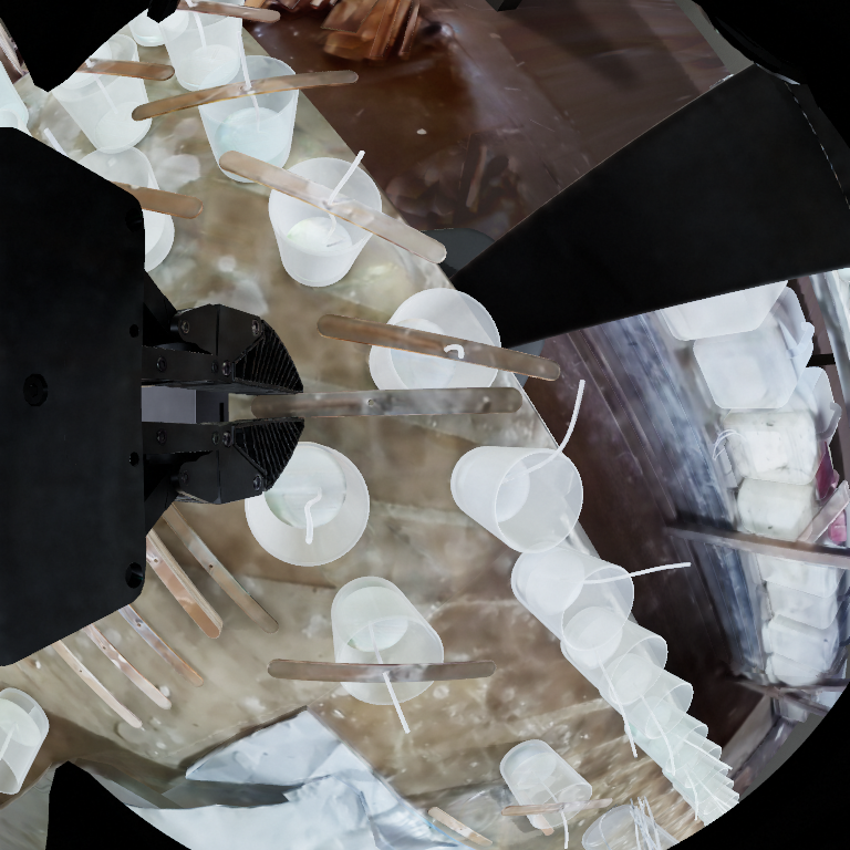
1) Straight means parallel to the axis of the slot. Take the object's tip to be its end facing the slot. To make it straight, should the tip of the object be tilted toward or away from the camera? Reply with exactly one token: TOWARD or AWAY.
AWAY
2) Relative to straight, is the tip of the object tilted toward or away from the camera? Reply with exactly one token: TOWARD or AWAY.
TOWARD
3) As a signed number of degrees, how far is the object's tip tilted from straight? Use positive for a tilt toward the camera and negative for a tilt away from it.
+7°
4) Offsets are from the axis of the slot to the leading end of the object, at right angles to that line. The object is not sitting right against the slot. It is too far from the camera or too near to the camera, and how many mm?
Too far from the camera, by 1.6 mm.
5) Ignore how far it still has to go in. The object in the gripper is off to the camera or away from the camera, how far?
Away from the camera, 1.6 mm.
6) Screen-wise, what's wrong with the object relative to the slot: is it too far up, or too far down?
It's too far up on the screen.
